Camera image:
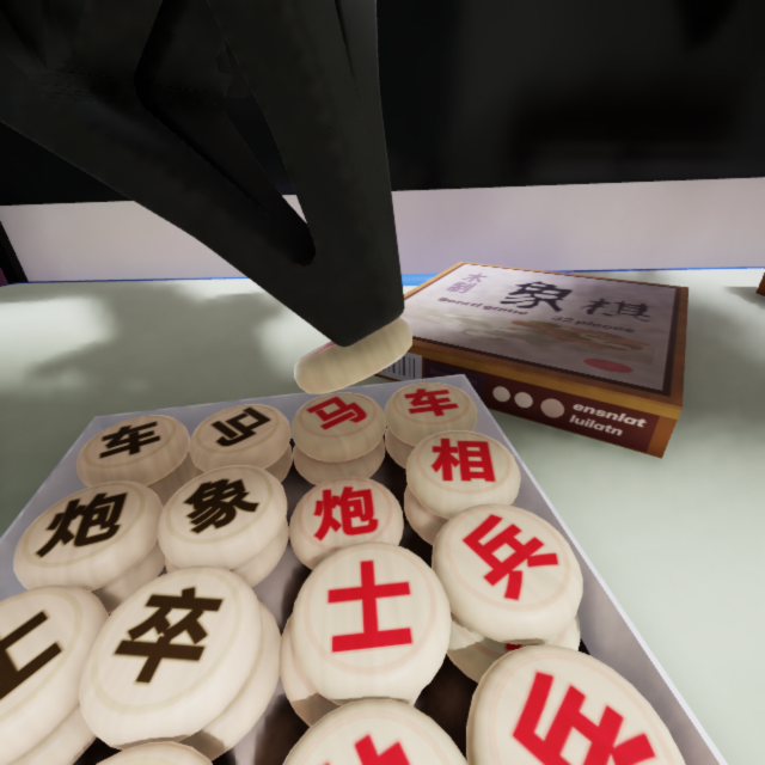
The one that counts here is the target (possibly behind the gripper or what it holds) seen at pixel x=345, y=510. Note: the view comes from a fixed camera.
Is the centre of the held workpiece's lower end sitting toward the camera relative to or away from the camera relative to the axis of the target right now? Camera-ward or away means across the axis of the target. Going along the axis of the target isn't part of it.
Away
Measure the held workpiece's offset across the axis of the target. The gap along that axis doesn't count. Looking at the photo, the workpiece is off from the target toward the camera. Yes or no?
No
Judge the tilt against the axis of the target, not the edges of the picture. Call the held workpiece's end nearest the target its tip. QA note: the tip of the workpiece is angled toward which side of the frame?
Right
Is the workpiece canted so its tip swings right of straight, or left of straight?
Right
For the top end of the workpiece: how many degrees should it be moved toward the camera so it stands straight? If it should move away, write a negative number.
+20°
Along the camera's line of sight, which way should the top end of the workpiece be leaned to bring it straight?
Toward the camera
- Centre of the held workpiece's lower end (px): (361, 371)
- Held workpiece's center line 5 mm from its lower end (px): (351, 350)
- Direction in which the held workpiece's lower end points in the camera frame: [0.41, 0.89, 0.20]
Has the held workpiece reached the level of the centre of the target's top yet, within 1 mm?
No
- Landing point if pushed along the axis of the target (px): (369, 476)
